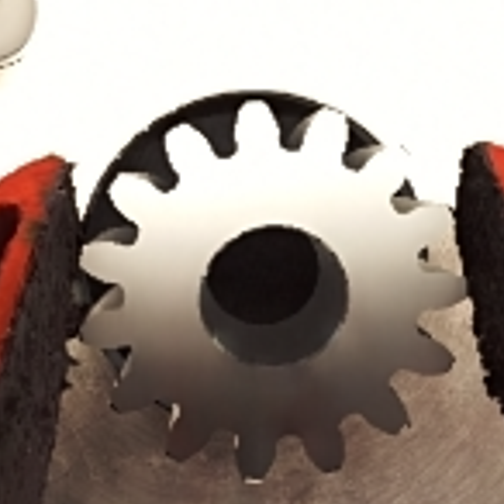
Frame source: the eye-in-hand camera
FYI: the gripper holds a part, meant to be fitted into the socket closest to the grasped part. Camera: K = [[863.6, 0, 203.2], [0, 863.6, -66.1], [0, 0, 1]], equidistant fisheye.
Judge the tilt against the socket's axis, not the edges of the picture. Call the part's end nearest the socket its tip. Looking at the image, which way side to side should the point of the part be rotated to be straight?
Left
